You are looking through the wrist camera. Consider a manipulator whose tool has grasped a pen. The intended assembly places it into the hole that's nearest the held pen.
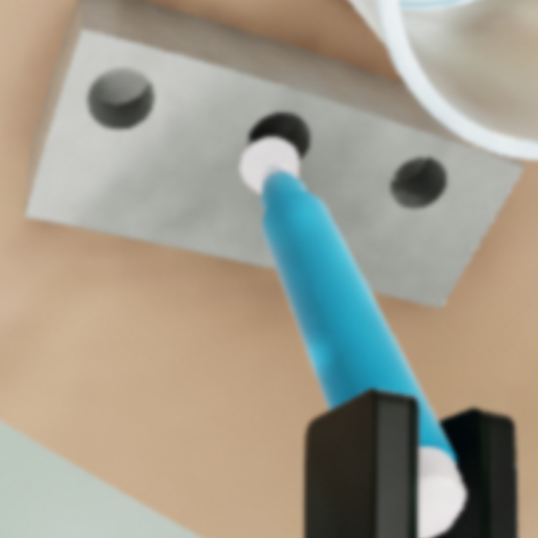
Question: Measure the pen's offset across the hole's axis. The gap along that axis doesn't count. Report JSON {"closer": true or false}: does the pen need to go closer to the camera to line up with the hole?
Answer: {"closer": false}

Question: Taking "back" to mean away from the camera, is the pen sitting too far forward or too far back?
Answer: too far forward

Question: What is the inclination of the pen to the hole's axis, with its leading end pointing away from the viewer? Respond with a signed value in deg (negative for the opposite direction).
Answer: 5

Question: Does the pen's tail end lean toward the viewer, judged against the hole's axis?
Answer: Yes

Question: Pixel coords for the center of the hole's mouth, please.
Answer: (279, 141)

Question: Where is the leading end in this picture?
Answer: (268, 162)

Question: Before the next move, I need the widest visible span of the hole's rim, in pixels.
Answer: 64 px

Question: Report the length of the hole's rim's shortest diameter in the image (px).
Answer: 55 px

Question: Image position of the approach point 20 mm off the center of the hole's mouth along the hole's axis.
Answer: (295, 176)

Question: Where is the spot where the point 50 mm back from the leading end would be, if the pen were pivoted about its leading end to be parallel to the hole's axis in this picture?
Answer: (312, 271)

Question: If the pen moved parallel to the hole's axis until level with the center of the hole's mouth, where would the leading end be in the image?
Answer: (259, 140)
